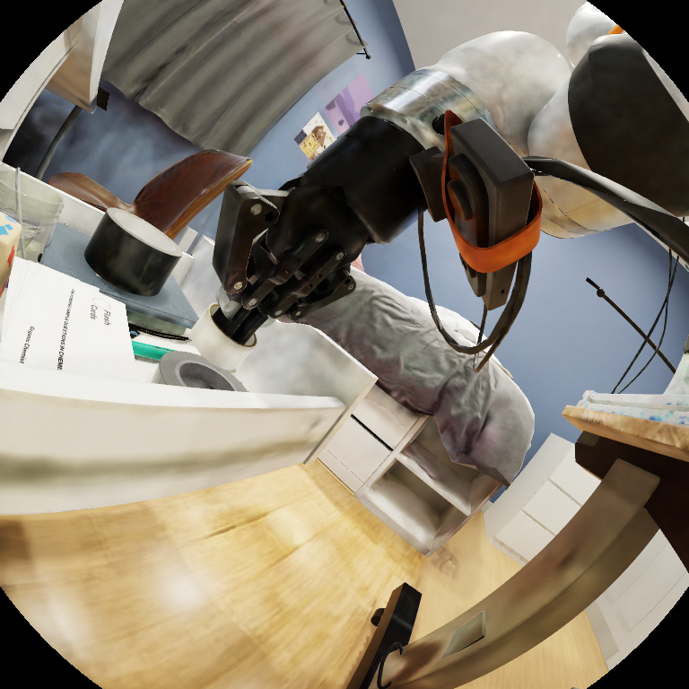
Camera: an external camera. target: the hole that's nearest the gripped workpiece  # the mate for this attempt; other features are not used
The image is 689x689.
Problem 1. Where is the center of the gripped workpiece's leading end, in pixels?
[215, 346]

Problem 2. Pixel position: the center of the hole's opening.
[208, 382]

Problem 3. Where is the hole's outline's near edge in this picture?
[201, 397]

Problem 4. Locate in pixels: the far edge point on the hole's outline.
[214, 370]

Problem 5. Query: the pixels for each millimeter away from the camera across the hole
0.6

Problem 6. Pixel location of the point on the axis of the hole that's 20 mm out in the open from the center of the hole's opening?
[219, 361]

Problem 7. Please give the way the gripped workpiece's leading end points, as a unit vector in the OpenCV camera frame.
[-0.72, 0.66, 0.21]

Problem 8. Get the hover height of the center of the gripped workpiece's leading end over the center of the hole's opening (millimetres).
26.1 mm

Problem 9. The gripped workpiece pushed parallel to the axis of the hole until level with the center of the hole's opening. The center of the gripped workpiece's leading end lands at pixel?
[200, 373]

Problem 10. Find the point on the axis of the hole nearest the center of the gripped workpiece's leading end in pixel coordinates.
[223, 354]

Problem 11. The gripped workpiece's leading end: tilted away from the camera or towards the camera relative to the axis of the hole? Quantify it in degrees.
away, 9°

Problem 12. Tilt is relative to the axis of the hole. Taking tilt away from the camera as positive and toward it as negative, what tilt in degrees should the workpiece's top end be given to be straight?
+9°

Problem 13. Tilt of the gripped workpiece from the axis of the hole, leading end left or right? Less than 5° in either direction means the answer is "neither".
left

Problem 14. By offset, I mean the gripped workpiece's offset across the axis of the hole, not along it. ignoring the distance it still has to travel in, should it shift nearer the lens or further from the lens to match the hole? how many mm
nearer the lens, 6.7 mm

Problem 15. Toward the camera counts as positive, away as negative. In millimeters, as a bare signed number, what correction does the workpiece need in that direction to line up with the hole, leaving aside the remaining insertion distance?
6.7

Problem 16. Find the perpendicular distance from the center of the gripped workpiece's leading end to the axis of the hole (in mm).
10.7 mm
